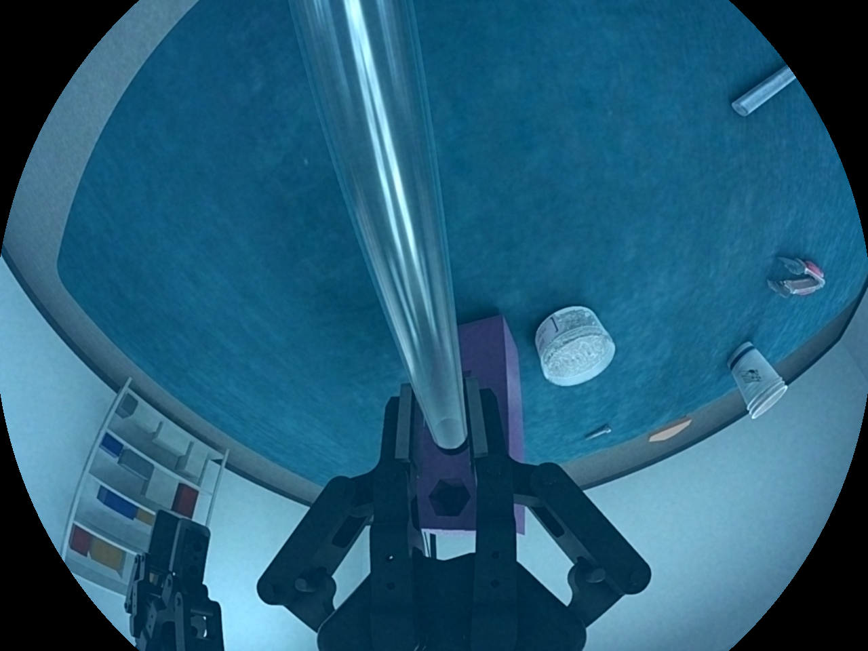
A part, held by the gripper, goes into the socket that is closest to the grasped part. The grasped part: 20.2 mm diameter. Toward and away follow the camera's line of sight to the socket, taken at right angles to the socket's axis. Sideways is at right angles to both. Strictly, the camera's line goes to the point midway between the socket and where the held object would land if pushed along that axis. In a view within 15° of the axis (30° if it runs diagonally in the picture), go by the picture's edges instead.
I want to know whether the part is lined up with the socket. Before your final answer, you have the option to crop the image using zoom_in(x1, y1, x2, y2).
zoom_in(310, 340, 500, 530)
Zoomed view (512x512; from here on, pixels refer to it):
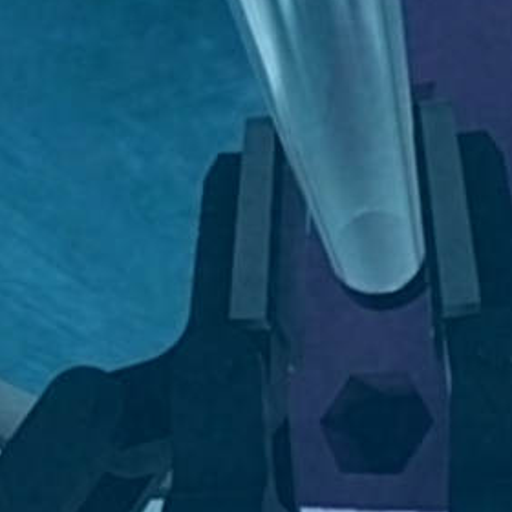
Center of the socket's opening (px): (388, 257)
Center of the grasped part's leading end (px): (376, 249)
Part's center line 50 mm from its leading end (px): (351, 147)
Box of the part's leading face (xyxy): [329, 206, 424, 294]
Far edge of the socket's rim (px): (356, 225)
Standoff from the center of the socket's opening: 5.6 mm
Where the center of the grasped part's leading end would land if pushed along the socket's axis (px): (387, 259)
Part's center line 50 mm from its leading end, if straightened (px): (258, 130)
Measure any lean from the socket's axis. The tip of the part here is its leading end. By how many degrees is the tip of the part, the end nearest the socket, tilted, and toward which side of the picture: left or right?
10° to the left
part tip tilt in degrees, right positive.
-10
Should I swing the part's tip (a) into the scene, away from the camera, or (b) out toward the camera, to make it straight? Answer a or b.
b
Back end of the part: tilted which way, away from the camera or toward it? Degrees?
Toward the camera, 17°
